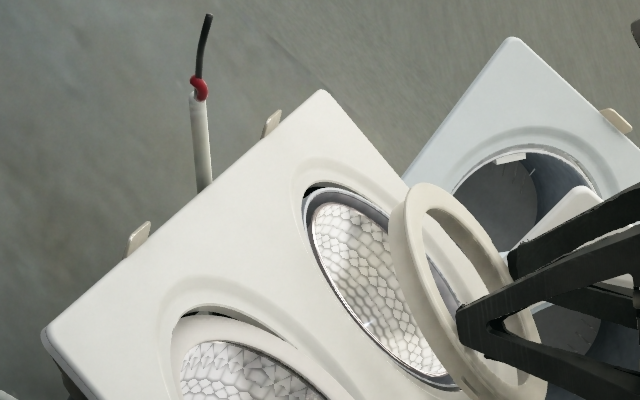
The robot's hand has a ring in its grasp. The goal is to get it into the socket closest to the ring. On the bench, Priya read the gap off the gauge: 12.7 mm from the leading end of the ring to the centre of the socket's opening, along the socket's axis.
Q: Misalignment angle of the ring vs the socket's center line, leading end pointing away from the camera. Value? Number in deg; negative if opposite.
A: -1
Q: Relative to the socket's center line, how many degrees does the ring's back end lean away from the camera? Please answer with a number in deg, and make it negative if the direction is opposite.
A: 1
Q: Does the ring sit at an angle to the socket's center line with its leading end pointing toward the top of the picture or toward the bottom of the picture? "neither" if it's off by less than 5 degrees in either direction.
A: up
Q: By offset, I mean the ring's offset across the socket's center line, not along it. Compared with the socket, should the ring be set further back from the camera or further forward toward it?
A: Further back
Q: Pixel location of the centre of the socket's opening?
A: (396, 279)
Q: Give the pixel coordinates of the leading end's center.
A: (454, 307)
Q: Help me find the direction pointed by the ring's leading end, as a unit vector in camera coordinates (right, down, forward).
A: [-0.81, 0.46, 0.37]
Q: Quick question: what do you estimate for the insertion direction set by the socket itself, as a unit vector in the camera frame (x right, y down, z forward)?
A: [-0.72, 0.58, 0.38]
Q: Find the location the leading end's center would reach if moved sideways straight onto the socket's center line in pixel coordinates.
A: (423, 258)
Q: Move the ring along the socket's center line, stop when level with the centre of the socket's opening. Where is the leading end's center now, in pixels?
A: (427, 328)
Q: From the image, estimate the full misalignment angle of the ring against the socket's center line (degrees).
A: 9 degrees
